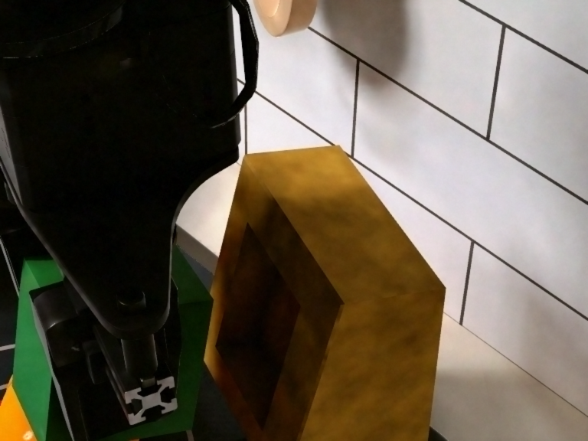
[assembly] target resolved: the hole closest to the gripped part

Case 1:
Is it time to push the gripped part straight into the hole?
No. Twist the gripped part 8 deg clockwise, as seen from its back end. Then slide it straight in.
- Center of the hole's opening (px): (255, 327)
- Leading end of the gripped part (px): (181, 333)
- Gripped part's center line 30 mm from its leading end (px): (60, 351)
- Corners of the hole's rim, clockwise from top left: (247, 221), (300, 306), (262, 432), (215, 346)
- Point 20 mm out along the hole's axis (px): (179, 340)
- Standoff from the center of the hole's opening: 19 mm
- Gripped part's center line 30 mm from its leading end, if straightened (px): (61, 353)
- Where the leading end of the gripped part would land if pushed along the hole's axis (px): (252, 322)
